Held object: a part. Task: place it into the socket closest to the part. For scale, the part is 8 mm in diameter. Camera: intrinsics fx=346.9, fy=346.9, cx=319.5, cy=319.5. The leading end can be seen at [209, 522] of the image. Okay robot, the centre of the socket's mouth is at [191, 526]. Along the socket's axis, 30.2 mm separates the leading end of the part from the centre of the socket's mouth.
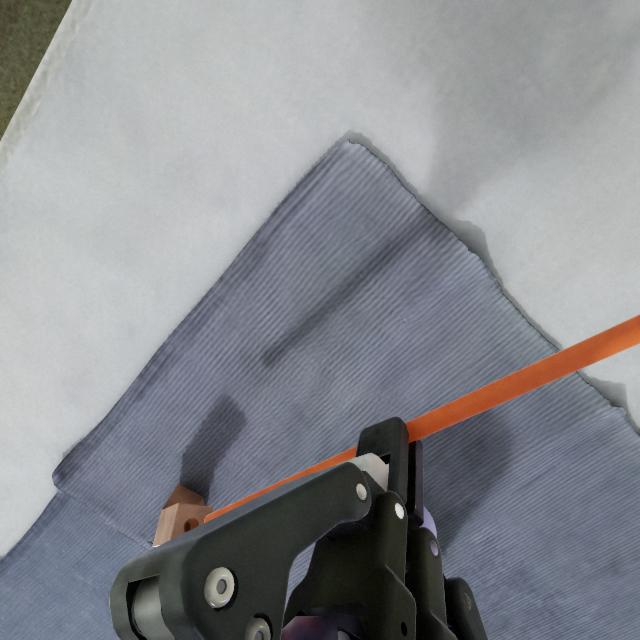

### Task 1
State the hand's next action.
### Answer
Swing the part's rear end 6.0° down in the image and 18.2° towards the camera, pivoting on its leading end. Then guide it straight in.
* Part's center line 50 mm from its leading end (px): [273, 493]
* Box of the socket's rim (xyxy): [183, 517, 199, 535]
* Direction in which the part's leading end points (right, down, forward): [-0.77, 0.51, 0.39]
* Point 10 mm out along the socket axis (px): [197, 525]
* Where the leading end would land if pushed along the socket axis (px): [191, 526]
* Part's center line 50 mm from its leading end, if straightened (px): [249, 511]
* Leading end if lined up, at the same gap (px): [209, 521]
